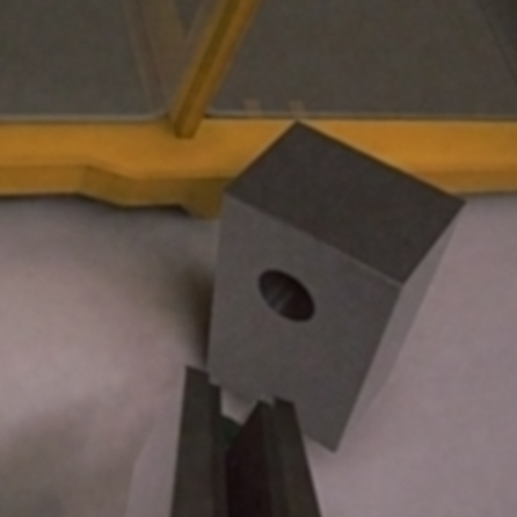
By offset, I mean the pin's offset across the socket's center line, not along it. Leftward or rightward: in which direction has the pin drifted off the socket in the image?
Rightward

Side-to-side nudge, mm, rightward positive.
-8.6 mm

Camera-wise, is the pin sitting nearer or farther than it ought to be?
farther

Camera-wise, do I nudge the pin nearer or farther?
nearer
